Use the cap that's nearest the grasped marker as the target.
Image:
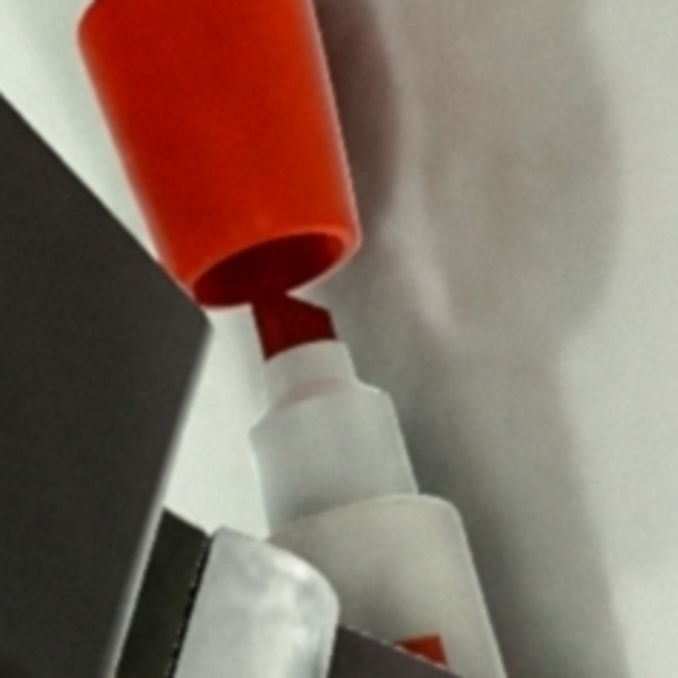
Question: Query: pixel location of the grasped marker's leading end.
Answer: [275, 294]

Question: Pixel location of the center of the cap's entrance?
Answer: [266, 270]

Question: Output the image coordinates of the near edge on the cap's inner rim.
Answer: [258, 242]

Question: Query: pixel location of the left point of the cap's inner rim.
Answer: [190, 296]

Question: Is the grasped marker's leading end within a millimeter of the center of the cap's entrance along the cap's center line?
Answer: yes

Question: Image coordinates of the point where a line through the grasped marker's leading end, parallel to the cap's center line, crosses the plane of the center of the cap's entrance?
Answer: [273, 286]

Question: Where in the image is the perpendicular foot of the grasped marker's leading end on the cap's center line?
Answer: [269, 278]

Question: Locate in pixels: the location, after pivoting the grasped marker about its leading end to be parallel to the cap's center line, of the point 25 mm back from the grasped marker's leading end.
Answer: [363, 593]

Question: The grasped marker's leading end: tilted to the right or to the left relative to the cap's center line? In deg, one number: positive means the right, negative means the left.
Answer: 1.8

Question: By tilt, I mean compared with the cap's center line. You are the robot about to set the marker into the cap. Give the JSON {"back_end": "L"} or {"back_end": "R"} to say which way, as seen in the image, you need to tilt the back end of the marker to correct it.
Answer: {"back_end": "R"}

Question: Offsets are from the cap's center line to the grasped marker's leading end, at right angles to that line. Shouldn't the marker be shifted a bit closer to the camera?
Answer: Yes

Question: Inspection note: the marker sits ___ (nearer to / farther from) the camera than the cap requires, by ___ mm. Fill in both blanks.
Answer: Farther from, 3.8 mm

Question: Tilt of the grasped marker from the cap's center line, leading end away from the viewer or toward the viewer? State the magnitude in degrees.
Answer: away, 0.9°
